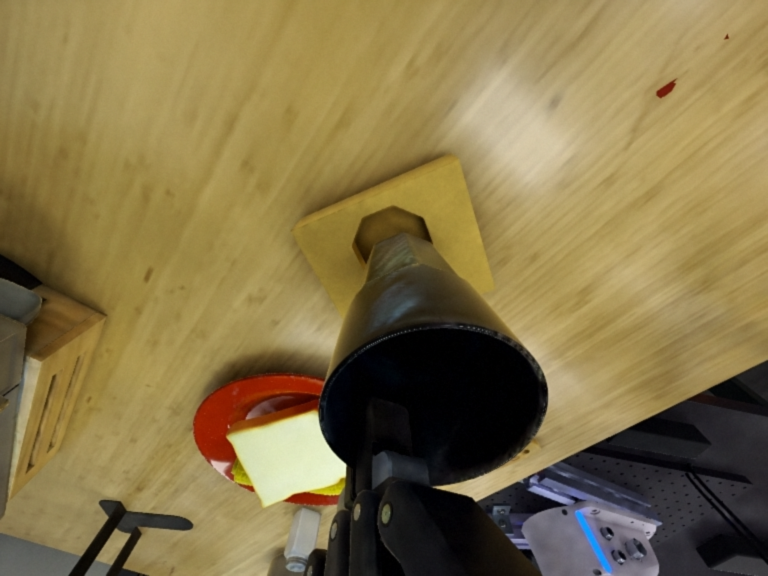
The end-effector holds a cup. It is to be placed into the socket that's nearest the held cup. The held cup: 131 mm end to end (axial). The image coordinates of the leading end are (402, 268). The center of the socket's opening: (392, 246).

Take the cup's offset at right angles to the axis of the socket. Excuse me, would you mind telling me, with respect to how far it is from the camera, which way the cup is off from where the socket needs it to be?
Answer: Too far from the camera
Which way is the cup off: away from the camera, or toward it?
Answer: away
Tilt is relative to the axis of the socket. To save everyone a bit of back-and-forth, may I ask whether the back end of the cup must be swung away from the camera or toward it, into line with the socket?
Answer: Away
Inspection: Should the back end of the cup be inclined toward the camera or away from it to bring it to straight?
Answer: The back end should be inclined 3.3° away from the camera.
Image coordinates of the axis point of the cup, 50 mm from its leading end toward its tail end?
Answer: (409, 301)
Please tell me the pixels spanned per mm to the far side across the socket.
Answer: 1.3
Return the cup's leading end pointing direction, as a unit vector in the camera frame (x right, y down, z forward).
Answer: [-0.02, -0.45, 0.89]
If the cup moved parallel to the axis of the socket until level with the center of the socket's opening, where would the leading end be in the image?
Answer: (402, 264)
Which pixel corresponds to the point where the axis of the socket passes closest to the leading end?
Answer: (392, 250)
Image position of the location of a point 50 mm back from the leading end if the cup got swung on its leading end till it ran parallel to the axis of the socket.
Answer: (403, 306)
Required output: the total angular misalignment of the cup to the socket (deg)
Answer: 4.8°
